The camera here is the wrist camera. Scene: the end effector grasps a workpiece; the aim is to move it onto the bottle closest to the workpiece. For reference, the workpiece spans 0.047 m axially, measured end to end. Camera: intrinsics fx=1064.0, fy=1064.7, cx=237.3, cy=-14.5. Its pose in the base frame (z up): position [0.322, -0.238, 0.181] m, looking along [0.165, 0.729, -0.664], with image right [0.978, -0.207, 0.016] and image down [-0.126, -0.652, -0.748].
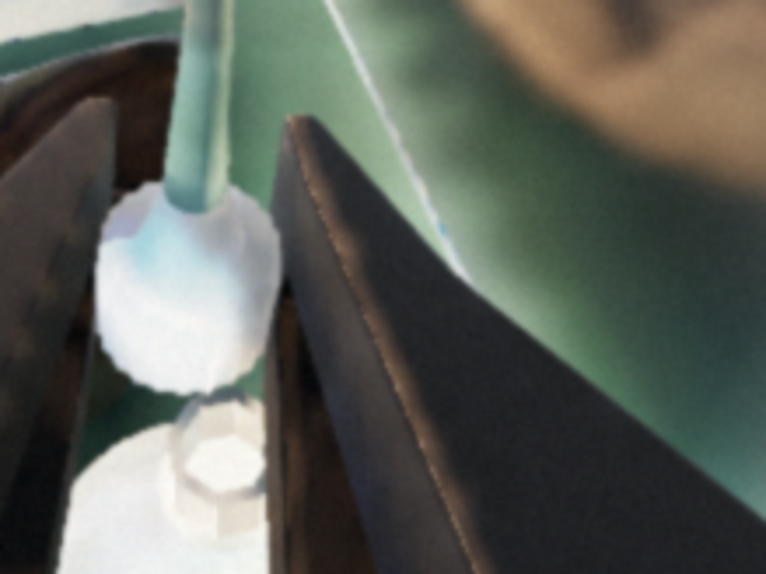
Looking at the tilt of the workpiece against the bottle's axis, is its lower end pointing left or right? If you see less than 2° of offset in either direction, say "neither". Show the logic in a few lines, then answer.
Lower end at (184, 311)
30 mm back along its center line: (202, 88)
If it were straight, that would be at (177, 84)
The difference has a component of 25.5 px right
At about 13.89 px/mm, that's 25.5 / 13.89 = 1.8 mm
Its top leans asin(1.8 / 30) = 3° that way, so its lower end points left
So: Left

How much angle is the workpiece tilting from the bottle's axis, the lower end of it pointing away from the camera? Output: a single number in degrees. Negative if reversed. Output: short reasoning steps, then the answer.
Lower end at (184, 311)
30 mm back along its center line: (202, 88)
If it were straight, that would be at (177, 84)
The difference has a component of 3.3 px toward the camera
At about 10.2 px/mm, that's 3.3 / 10.2 = 0.3 mm
Its top leans asin(0.3 / 30) = 1° that way, so its lower end points away from the camera
So: 1

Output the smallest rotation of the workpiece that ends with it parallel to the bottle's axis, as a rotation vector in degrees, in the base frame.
[-1, -3, 0]

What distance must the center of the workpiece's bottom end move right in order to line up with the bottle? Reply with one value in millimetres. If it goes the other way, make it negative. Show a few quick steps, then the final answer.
Lower end at (184, 311), bottle at (226, 445)
Gap along the axis ≈ 20.7 mm
Pushed straight on, it lands at (188, 420)
Its miss has a component of 37.8 px left
Scale that way ≈ 9.73 px/mm
Offset = 37.8 / 9.73 = 3.9 mm
So: 3.9

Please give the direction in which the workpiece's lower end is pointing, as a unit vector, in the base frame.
[-0.06, 0.02, -1.00]

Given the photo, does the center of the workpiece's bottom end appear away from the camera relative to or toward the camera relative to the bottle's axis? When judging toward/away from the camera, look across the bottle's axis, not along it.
Away

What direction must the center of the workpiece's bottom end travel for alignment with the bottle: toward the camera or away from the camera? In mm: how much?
2.7 mm toward

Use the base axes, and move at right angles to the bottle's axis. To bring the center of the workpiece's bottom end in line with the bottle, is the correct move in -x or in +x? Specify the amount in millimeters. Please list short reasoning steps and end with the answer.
Move right ≈ 3.9 mm, along [0.98, -0.18, 0.00]
Move away from the camera ≈ -2.7 mm, along [0.18, 0.98, 0.00]
x: 3.9 × 0.98 + -2.7 × 0.18 = 3.3 mm
So: 3.3 mm +x

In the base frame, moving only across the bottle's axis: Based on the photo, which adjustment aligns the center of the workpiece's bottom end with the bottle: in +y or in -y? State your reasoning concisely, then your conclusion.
Move right ≈ 3.9 mm, along [0.98, -0.18, 0.00]
Move away from the camera ≈ -2.7 mm, along [0.18, 0.98, 0.00]
y: 3.9 × -0.18 + -2.7 × 0.98 = -3.3 mm
So: -y
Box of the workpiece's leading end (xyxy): [94, 235, 274, 397]
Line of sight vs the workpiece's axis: 31°
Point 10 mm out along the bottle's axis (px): (227, 397)
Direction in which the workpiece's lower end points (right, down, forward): [-0.08, 0.74, 0.67]
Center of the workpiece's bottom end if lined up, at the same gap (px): (228, 337)
